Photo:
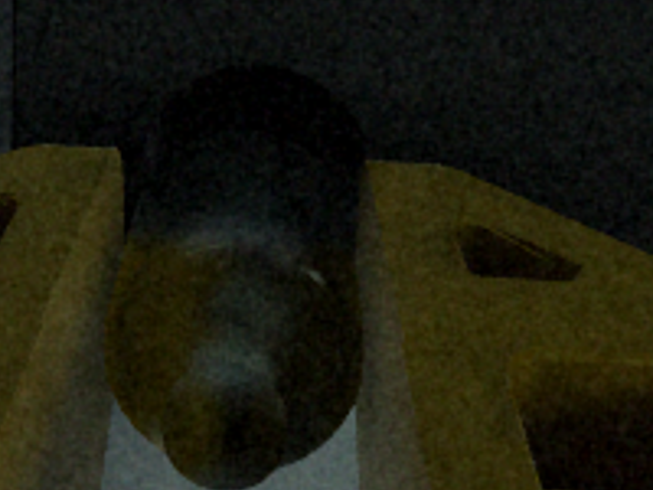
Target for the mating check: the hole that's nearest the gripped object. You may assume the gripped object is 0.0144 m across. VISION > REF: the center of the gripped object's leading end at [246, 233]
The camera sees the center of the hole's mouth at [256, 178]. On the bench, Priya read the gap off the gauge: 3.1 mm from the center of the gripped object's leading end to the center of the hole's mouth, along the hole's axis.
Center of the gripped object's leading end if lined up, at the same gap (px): [254, 194]
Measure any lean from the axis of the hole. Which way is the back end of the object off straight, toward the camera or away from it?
Away from the camera, by 5°.
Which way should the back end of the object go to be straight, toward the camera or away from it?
Toward the camera, by 5°.
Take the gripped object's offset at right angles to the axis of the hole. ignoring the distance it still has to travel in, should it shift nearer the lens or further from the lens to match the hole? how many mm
nearer the lens, 2.6 mm
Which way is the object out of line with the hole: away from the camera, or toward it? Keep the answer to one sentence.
It is out of line away from the camera.
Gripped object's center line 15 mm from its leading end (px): [232, 359]
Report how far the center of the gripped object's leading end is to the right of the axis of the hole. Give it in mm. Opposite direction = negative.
-0.3
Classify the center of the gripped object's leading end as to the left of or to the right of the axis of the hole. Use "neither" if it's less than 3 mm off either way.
neither
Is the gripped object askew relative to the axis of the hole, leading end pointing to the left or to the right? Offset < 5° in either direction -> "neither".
neither
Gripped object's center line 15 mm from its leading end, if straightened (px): [237, 337]
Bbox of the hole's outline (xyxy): [141, 65, 372, 289]
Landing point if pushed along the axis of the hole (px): [247, 215]
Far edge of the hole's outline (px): [246, 290]
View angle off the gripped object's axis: 26°
